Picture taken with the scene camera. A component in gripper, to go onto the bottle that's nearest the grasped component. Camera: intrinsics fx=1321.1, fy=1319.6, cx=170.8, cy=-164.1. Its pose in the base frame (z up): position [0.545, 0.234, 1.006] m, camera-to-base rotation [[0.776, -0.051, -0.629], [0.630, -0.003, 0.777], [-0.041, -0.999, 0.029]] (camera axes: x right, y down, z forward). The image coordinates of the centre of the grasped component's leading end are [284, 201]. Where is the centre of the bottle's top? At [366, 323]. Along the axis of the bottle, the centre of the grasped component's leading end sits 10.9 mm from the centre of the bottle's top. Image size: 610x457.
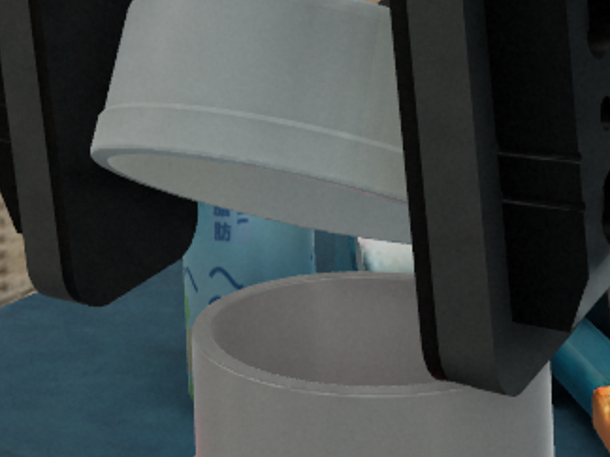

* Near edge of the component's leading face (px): [296, 174]
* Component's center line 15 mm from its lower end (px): [311, 56]
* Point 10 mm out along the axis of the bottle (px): [361, 219]
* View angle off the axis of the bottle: 71 degrees
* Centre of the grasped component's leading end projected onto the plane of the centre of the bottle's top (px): [289, 310]
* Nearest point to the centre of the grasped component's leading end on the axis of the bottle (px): [361, 210]
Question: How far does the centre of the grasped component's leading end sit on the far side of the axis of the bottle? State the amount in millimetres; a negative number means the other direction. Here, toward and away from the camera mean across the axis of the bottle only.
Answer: 3.9
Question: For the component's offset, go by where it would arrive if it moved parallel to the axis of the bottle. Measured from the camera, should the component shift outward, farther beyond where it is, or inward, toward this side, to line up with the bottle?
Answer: Inward
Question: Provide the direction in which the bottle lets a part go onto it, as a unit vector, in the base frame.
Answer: [0.00, 0.00, -1.00]
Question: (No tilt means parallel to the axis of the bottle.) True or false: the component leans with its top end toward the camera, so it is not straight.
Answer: False
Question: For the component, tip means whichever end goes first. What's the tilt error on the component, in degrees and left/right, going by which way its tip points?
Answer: 13° left
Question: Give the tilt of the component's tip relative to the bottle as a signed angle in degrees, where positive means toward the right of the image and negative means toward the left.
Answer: -13°
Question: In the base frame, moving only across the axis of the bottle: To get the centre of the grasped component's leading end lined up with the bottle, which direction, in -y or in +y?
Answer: +y
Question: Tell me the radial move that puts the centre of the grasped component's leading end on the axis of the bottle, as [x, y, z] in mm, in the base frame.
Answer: [8.4, 0.8, 0.0]
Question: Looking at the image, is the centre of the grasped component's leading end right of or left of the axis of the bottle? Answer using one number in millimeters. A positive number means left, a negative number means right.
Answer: 7.5
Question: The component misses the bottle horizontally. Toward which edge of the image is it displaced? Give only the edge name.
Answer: left
